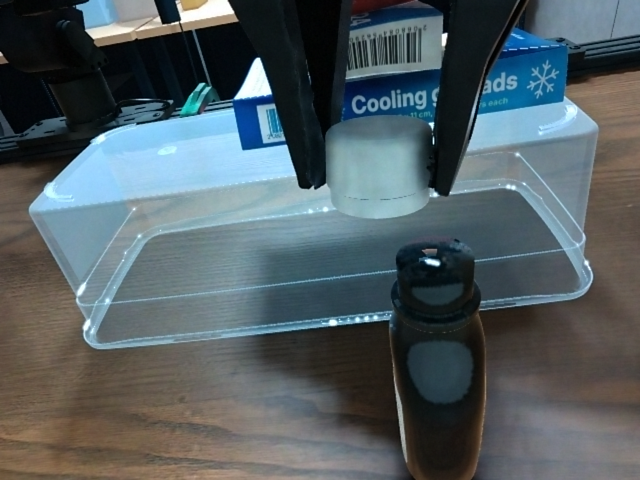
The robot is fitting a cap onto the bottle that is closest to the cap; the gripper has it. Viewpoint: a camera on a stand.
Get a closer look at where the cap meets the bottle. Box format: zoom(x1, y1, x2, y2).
zoom(240, 60, 500, 320)
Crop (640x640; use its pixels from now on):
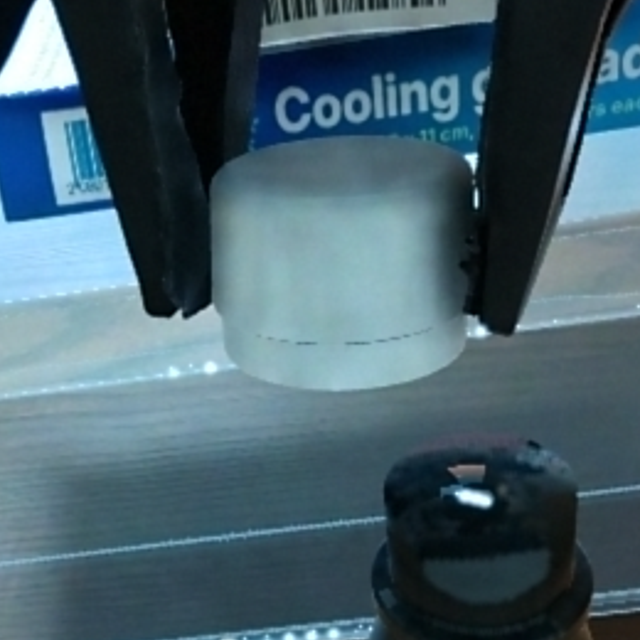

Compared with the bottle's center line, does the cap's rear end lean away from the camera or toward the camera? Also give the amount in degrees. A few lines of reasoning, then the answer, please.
Lower end at (343,339)
20 mm back along its center line: (339,174)
If it were straight, that would be at (328,185)
The difference has a component of 11.9 px away from the camera
At about 3.79 px/mm, that's 11.9 / 3.79 = 3.1 mm
Its rear end leans asin(3.1 / 20) = 9° that way, so its lower end points toward the camera
So: Away, 9°

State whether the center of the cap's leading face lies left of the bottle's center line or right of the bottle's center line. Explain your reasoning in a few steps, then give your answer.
Lower end at (343,339), bottle at (478,487)
Gap along the axis ≈ 22.0 mm
Pushed straight on, it lands at (356,480)
Its miss has a component of 121.1 px left
Scale that way ≈ 7.83 px/mm
Offset = 121.1 / 7.83 = 15.5 mm
So: Left

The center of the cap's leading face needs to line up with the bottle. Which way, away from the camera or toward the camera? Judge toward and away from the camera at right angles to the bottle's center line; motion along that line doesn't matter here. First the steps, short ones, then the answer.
Lower end at (343,339), bottle at (478,487)
Gap along the axis ≈ 22.0 mm
Pushed straight on, it lands at (356,480)
Its miss has a component of 12.2 px away from the camera
Scale that way ≈ 4.91 px/mm
Offset = 12.2 / 4.91 = 2.5 mm
So: Toward

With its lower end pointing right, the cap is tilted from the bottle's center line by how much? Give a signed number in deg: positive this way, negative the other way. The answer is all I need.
-3

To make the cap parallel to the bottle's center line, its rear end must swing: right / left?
Left

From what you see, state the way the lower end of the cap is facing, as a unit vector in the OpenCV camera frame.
[0.09, 0.88, 0.47]

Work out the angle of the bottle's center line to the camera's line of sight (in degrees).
50°
